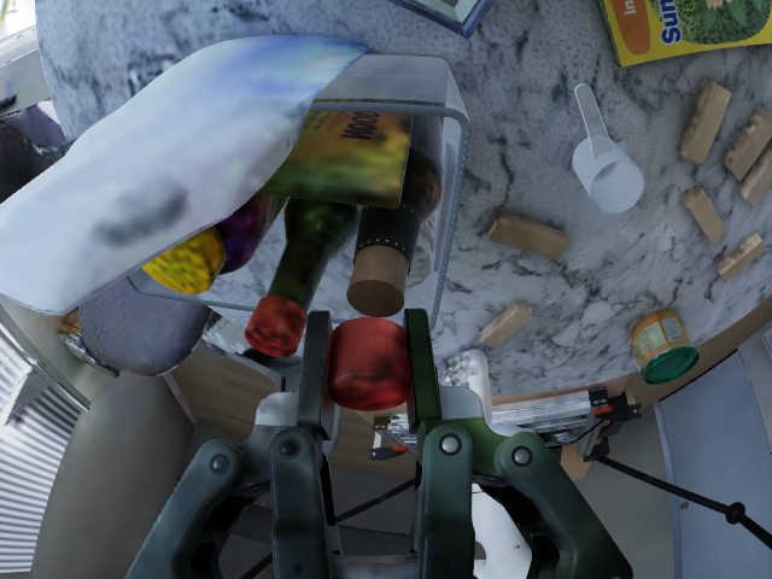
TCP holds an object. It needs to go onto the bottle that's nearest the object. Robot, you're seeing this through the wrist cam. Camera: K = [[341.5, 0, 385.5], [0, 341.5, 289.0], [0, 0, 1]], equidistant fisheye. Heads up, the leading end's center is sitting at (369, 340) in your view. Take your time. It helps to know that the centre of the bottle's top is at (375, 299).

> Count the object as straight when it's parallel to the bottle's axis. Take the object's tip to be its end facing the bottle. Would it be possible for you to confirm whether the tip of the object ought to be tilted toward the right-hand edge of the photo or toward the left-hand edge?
It ought to be tilted toward the right-hand edge.

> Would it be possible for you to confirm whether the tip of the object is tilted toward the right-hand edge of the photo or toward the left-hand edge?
It is tilted toward the left-hand edge.

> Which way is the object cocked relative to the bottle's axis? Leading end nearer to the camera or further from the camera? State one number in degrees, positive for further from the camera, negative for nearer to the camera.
2.5
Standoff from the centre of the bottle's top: 18 mm
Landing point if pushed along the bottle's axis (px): (376, 300)
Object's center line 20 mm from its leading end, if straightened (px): (359, 395)
